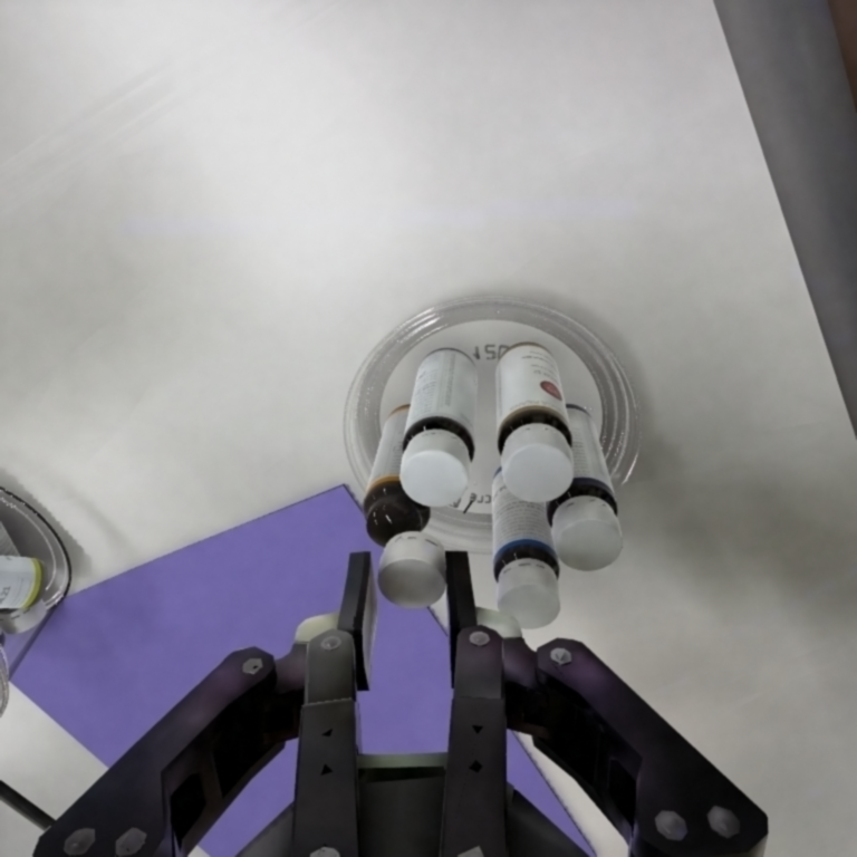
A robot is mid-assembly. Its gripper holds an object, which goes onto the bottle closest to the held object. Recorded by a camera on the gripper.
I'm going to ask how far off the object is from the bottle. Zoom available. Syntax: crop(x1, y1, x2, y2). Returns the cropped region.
crop(330, 460, 520, 650)
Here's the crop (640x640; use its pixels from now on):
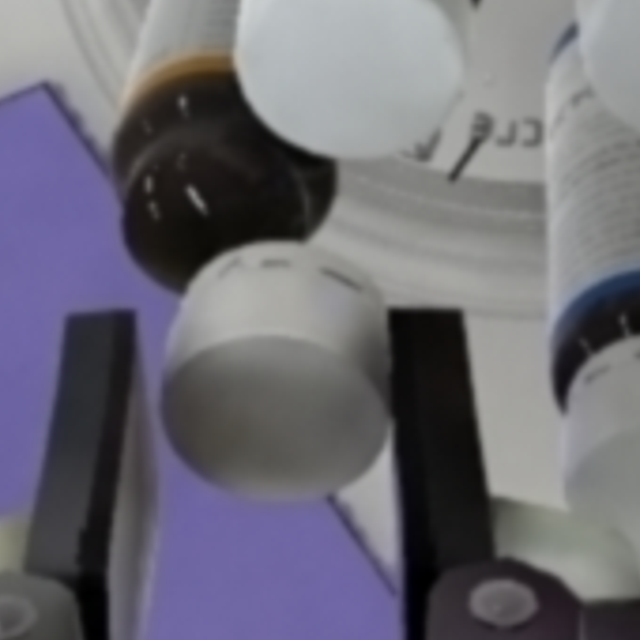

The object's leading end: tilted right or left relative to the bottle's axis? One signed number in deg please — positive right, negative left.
-1

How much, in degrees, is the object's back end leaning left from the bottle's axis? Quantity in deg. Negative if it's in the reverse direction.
-1

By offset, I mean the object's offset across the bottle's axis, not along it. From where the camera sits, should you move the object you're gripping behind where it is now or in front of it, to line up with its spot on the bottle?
In front

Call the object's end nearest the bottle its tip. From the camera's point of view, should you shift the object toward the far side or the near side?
The near side

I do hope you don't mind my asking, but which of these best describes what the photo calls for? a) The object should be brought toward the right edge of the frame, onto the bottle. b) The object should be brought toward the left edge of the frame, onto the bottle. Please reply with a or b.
b

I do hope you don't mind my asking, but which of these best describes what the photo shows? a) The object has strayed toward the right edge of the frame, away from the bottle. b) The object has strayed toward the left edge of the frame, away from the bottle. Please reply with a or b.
a

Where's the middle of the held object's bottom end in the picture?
x=286, y=323

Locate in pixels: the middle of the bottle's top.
x=211, y=231

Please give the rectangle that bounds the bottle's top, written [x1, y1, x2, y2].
[122, 158, 301, 302]

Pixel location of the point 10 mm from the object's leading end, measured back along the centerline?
x=277, y=395

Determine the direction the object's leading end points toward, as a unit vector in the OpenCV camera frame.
[0.07, -0.51, 0.86]

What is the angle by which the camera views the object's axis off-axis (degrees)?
42°

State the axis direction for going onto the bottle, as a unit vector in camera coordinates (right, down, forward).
[0.08, -0.50, 0.87]

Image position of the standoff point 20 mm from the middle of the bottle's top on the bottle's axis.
x=184, y=367

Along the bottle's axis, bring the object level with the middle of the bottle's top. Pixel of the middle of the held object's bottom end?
x=294, y=265

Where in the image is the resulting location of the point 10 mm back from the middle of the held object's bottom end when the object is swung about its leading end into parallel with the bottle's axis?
x=275, y=394
